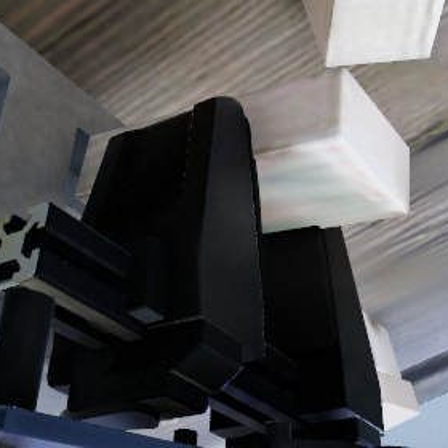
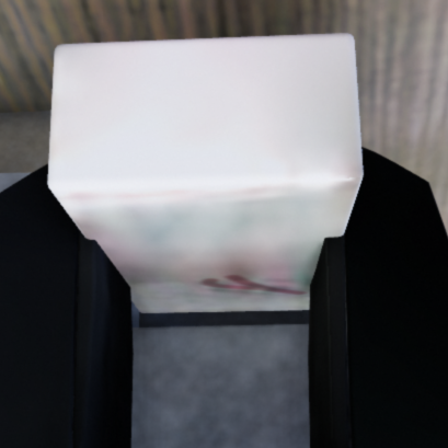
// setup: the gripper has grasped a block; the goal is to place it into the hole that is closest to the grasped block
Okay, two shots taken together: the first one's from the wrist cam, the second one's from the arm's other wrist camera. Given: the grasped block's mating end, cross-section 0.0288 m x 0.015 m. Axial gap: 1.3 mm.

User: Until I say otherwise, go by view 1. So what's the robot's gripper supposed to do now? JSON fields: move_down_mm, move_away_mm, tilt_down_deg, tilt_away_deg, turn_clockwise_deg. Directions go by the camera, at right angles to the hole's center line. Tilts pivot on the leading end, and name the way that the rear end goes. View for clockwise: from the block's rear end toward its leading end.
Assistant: {"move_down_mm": 0.1, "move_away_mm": 0.1, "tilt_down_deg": -5, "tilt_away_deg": 4, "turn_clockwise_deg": 0}
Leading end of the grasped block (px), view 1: (125, 197)
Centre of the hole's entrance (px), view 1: (120, 199)
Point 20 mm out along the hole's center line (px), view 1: (196, 174)
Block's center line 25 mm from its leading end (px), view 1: (219, 177)
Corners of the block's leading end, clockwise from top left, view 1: (88, 135), (170, 197), (158, 255), (72, 197)
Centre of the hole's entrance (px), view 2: (229, 269)
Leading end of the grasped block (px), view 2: (228, 266)
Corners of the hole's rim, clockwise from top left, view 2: (130, 219), (326, 214), (333, 323), (127, 327)
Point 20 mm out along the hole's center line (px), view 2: (224, 220)
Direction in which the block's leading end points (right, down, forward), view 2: [0.06, 0.28, 0.96]
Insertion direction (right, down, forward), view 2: [0.06, 0.39, 0.92]
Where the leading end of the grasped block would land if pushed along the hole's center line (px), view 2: (228, 269)
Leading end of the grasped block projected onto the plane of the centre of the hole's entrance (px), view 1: (120, 198)
